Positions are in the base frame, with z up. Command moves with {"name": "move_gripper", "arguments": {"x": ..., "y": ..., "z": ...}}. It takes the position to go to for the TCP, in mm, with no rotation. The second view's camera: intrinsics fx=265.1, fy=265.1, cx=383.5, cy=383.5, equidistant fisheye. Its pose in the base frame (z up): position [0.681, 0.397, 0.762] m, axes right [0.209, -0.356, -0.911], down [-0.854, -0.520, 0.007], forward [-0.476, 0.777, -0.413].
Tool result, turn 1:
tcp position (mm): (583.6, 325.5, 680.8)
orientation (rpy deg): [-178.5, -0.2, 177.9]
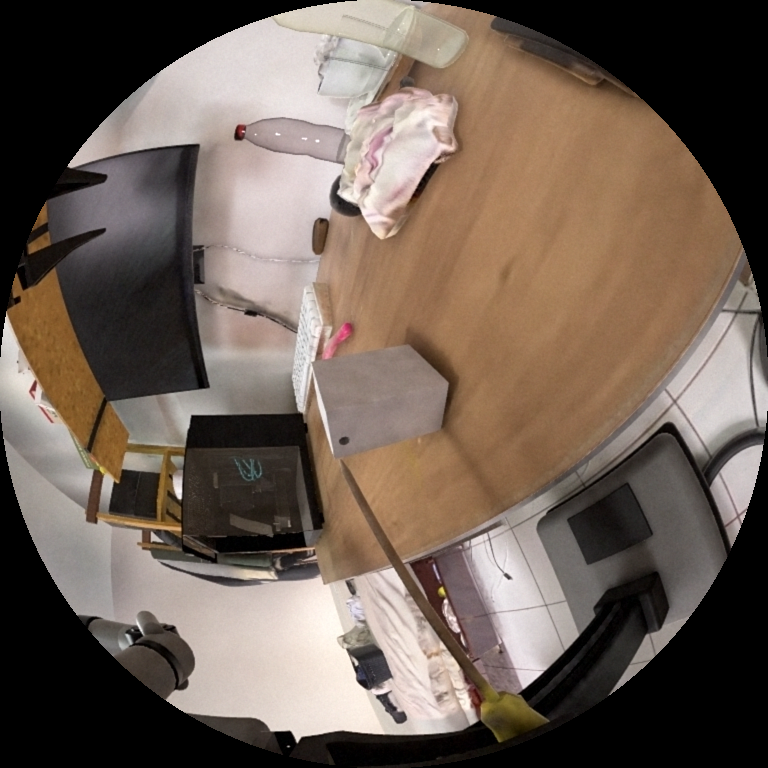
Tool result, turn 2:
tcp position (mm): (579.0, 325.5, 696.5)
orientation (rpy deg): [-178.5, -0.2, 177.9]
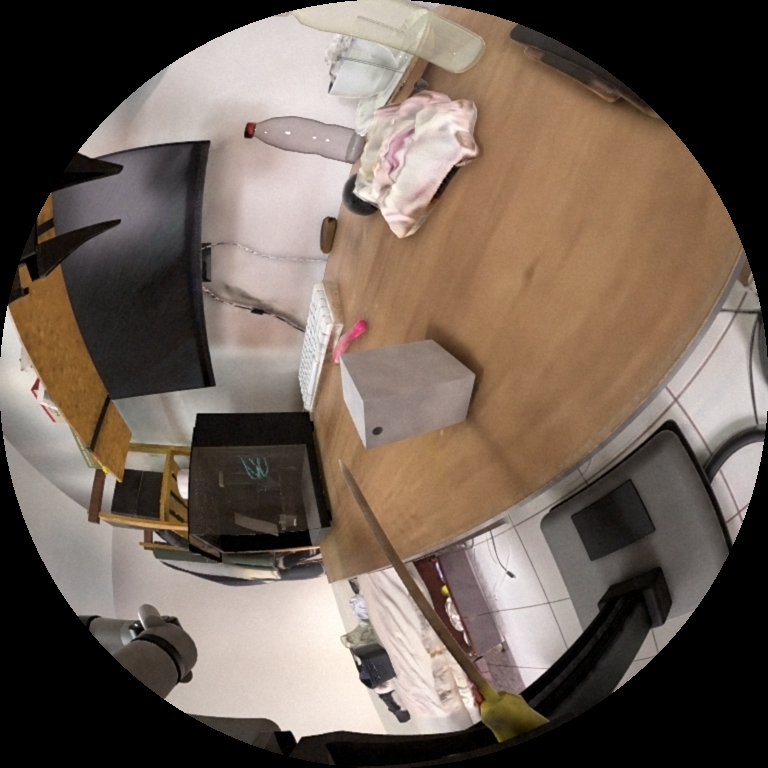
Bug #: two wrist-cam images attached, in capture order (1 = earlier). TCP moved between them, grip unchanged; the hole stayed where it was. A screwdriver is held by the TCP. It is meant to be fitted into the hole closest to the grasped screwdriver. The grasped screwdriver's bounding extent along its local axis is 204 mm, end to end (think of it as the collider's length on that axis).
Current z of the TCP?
696.5 mm
